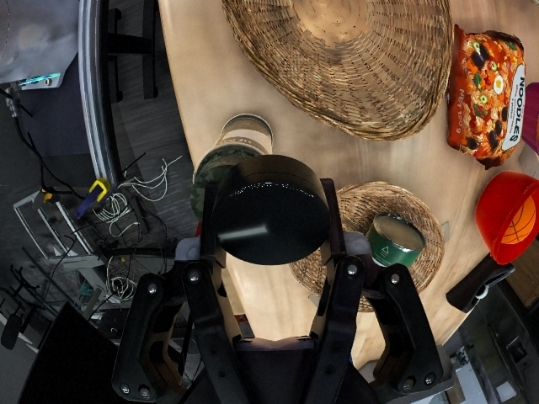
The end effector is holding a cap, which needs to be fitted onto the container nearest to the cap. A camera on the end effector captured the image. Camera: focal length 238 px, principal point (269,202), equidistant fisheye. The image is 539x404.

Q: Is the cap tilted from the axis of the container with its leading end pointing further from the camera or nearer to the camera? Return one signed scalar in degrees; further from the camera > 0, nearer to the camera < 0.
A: -9

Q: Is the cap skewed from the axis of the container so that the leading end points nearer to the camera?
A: Yes

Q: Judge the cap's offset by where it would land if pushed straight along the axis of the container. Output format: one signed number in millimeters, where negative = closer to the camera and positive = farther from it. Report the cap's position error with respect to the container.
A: -7

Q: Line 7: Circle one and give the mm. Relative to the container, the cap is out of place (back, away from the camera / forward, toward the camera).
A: Forward, toward the camera, 7 mm

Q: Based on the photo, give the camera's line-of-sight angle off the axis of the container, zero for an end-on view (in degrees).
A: 32°

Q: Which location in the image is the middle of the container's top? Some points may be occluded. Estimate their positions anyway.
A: (230,203)

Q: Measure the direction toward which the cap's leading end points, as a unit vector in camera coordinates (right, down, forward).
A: [0.00, -0.64, 0.77]

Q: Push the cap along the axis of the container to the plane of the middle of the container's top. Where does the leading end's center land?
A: (270,195)

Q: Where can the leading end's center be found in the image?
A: (270,201)

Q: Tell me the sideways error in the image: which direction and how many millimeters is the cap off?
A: Right, 19 mm

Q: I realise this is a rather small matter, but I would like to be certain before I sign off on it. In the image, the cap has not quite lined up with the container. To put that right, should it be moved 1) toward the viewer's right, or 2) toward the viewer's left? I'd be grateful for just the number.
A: 2
